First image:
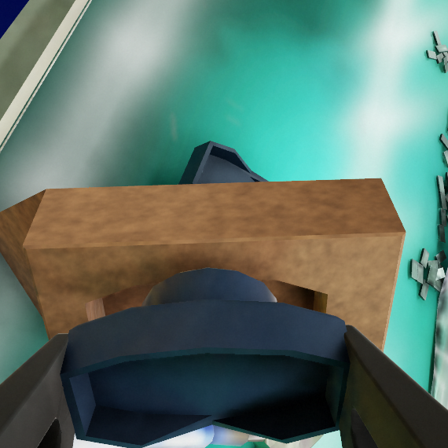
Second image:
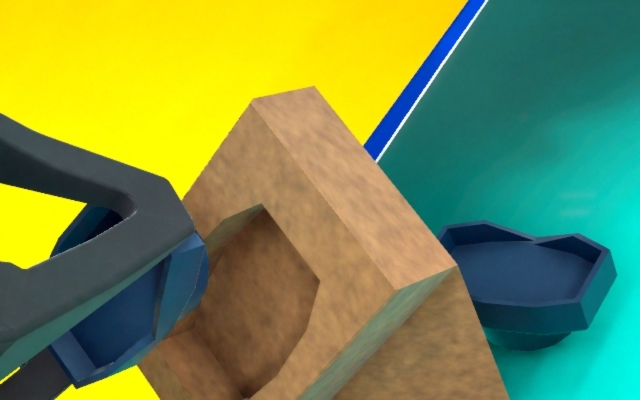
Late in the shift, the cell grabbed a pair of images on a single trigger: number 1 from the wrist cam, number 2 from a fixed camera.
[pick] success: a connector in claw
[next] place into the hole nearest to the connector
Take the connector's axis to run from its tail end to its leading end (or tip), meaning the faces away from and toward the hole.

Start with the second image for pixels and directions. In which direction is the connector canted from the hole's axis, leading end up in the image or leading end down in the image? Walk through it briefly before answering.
Leading end at [172, 264]
10 mm back along its center line: [141, 275]
If it were straight, that would be at [141, 274]
The difference has a component of 1.2 px down in the image
At about 4.42 px/mm, that's 1.2 / 4.42 = 0.3 mm
Its tail end leans asin(0.3 / 10) = 2° that way, so its leading end points up in the image
Answer: Up
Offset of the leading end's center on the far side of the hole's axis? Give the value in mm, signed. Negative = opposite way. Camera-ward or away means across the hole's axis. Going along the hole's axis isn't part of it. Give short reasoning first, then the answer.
The second image: leading end at [172, 264], hole at [231, 314]
The first image: leading end at [209, 304], hole at [208, 332]
Let g be the gap along the axis, d the offset away from the second image's camera, and s the offset downward in the second image
s ≈ -15.5 mm
In the second image it looks 8.7 mm out along the axis: 0.73 g + 0.68 d + 0.02 s = 8.7
In the first image it looks -5.8 mm out along the axis: 0.75 g - 0.24 d + 0.61 s = -5.8
Solving: g = 6.8 mm, d = 6.0 mm
Answer: +6.0
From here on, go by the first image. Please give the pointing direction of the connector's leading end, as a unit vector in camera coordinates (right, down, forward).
[-0.03, -0.56, 0.83]
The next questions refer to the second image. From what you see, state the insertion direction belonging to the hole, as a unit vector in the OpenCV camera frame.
[0.64, -0.20, 0.75]
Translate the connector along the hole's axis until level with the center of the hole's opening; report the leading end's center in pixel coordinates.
[193, 257]
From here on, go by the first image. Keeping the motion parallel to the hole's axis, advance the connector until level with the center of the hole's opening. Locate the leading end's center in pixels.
[209, 281]
